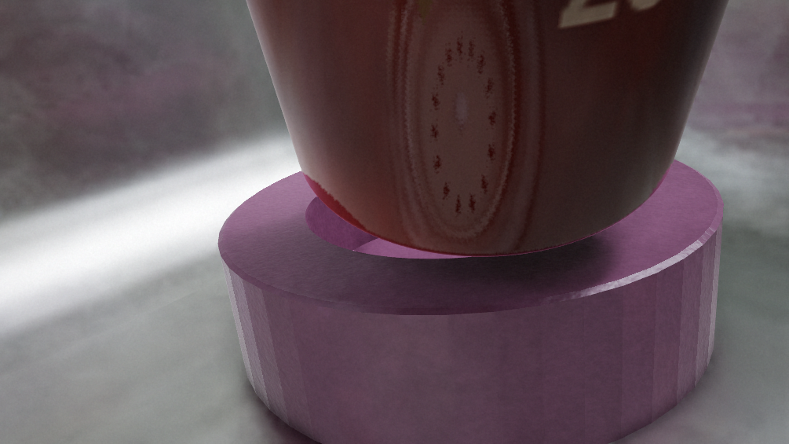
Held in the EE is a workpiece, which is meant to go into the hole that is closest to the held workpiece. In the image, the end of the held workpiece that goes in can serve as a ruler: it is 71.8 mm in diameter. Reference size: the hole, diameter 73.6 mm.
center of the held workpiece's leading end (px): (479,131)
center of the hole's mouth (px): (457,193)
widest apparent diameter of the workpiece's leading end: 370 px
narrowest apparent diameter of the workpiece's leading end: 217 px
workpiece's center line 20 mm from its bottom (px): (478,35)
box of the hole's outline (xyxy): [305, 151, 619, 258]
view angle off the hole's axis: 71 deg
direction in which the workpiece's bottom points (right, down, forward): [0.10, 0.73, 0.67]
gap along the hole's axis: 21 mm
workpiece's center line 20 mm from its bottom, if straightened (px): (472,23)
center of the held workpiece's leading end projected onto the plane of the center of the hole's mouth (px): (485,233)

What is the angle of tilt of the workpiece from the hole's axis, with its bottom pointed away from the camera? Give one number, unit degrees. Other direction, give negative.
22

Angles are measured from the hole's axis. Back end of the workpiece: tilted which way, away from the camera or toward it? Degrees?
Toward the camera, 22°

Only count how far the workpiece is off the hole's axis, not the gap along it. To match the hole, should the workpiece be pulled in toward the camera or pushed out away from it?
Pushed out

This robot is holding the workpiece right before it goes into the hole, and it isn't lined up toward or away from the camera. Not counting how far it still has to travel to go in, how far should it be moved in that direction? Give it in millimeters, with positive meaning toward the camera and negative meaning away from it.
-26 mm

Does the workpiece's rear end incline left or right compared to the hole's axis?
right

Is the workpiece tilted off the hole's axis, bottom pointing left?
yes
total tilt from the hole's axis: 22 deg
